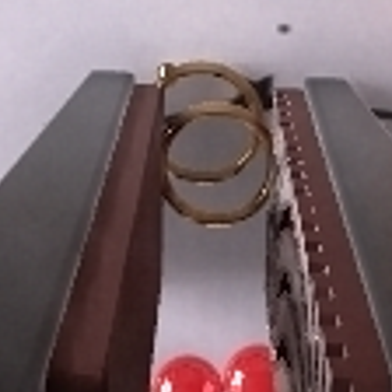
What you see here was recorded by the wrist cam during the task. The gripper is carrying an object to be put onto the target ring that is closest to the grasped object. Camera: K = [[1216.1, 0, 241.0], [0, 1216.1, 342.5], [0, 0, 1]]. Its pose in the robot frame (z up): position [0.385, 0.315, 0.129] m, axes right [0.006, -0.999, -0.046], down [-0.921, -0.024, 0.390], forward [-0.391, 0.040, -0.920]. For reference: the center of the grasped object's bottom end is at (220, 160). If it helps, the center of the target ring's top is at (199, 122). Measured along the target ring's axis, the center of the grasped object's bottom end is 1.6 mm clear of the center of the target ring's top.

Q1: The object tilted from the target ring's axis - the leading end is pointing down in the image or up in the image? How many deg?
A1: Can't tell exactly from this view: probably between 13° up and 15° down. I'd look again from closer, or from another side.

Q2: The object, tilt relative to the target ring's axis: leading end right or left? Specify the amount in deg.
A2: Can't tell exactly from this view: probably between 19° left and 9° right. I'd look again from closer, or from another side.

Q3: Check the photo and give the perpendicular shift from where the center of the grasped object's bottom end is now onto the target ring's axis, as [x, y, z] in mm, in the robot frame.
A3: [3.5, 2.2, 0.0]

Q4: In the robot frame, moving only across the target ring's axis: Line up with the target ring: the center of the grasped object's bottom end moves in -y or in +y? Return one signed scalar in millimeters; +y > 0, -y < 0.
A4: 2.2

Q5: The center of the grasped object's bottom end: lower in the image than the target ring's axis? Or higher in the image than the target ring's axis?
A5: lower

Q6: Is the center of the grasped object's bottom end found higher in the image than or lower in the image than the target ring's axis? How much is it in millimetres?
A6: lower, 3.5 mm

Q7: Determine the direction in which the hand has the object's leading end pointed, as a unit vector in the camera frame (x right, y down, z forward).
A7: [-0.02, -0.40, 0.92]

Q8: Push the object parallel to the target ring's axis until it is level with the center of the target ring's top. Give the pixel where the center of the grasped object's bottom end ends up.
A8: (221, 156)

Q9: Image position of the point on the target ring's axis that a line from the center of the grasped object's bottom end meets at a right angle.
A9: (198, 125)
